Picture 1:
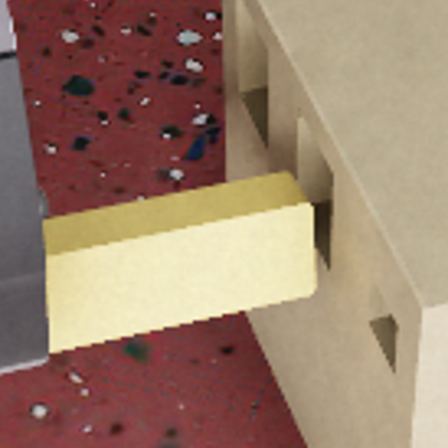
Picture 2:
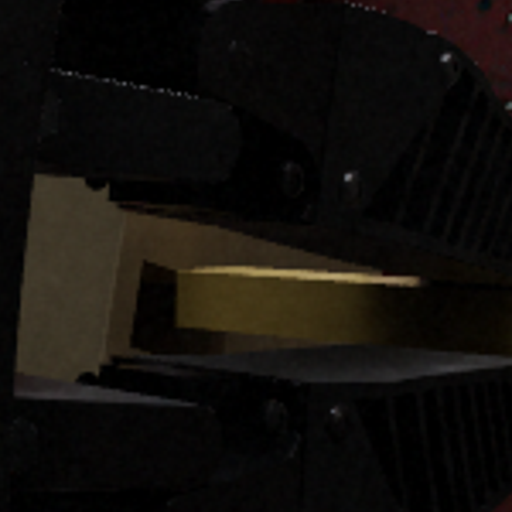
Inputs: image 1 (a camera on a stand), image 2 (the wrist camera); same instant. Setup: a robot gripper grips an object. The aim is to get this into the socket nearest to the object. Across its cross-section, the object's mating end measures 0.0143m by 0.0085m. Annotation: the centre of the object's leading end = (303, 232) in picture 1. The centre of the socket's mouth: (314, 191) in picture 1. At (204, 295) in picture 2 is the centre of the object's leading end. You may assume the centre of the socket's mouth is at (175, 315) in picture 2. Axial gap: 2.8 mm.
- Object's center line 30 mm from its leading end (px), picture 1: (80, 279)
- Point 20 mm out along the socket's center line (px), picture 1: (169, 228)
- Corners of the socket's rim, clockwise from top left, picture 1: (297, 105), (333, 174), (330, 274), (296, 207)
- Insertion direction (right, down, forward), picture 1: [0.92, -0.26, 0.28]
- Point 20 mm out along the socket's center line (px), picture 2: (271, 321)
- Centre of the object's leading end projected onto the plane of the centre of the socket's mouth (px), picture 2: (191, 295)
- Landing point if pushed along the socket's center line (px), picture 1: (323, 227)
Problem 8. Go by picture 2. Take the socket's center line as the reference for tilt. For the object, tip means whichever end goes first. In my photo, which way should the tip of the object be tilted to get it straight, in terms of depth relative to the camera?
Toward the camera
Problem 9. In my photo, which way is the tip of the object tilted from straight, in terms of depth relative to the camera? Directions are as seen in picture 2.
Away from the camera
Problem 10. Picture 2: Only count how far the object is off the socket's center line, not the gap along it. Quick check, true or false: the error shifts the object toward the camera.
False
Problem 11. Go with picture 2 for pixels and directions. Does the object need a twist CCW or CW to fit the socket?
It needs a 14° twist CW.
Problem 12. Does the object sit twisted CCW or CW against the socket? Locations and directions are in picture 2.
It sits twisted 14° CCW.
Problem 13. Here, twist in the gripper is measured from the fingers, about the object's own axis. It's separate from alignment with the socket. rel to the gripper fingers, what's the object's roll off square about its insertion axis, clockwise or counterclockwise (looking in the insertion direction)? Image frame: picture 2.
counterclockwise
